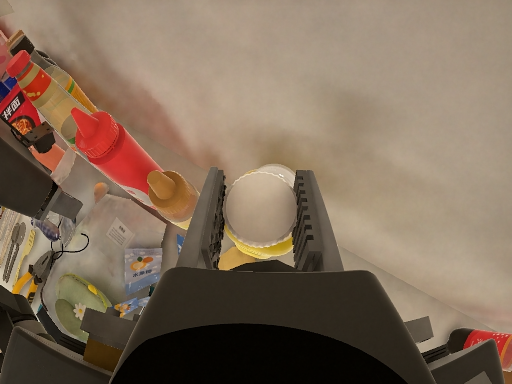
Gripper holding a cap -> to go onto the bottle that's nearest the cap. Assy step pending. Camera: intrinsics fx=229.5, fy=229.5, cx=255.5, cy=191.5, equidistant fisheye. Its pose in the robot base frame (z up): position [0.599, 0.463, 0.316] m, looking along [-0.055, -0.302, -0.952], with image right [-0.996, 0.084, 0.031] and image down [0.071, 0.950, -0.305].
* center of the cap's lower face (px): (259, 213)
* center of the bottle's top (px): (275, 187)
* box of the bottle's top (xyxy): [249, 163, 300, 212]
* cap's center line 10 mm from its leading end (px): (260, 209)
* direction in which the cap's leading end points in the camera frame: [-0.02, 0.27, 0.96]
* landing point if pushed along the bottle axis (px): (259, 215)
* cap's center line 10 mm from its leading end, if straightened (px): (261, 208)
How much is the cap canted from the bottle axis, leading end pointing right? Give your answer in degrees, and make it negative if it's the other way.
0
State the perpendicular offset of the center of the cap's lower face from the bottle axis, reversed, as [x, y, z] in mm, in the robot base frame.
[-8.8, -13.4, 0.0]
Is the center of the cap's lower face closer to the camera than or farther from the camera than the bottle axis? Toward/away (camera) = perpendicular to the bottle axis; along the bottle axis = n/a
closer
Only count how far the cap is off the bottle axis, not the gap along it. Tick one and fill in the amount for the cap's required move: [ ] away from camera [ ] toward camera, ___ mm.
Away from camera, 15.7 mm
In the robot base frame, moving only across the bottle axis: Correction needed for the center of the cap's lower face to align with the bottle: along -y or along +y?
-y
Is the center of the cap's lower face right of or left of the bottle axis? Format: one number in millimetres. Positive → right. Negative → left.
-3.3
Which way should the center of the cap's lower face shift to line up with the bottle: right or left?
right
